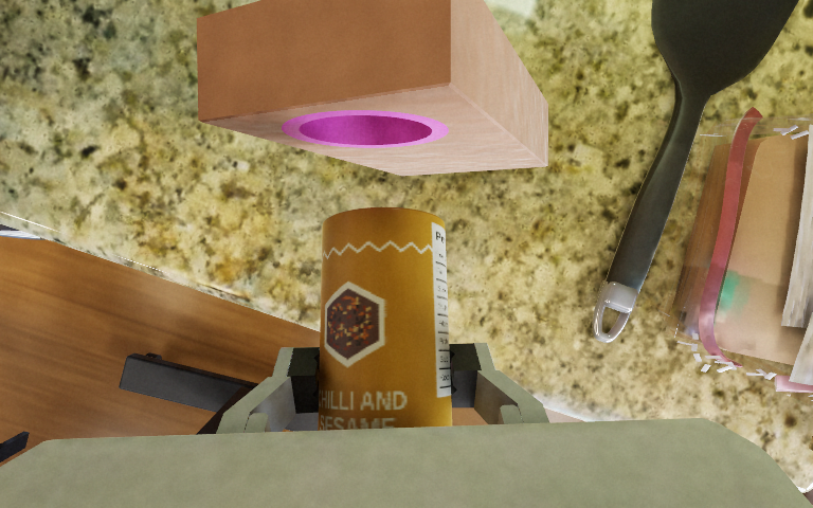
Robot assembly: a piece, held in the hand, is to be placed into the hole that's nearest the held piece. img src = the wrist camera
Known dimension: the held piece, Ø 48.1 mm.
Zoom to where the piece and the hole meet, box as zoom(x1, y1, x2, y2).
zoom(90, 28, 570, 508)
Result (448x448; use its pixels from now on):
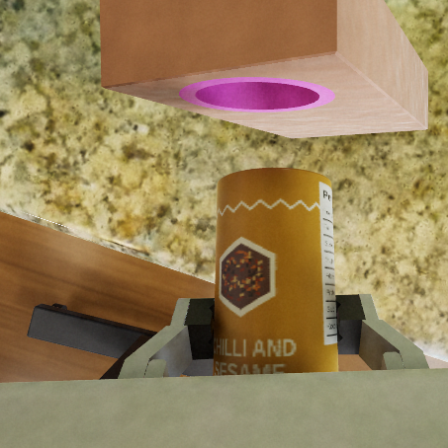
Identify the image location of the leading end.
(274, 184)
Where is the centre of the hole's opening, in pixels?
(258, 97)
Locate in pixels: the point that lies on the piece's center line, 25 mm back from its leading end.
(275, 242)
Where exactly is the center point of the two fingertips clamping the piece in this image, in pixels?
(275, 306)
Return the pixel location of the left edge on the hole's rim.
(195, 97)
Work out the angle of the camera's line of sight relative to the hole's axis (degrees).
78
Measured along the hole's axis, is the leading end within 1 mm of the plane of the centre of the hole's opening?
no
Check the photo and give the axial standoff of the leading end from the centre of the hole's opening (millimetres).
37
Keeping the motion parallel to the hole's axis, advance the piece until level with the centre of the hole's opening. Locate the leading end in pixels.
(274, 97)
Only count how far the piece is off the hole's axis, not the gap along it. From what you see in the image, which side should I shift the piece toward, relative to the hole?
The left
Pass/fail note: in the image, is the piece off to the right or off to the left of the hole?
Off to the right
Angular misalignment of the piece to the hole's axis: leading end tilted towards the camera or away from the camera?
away
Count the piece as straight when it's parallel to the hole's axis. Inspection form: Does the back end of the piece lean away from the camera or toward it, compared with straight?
The back end leans 15° toward the camera.
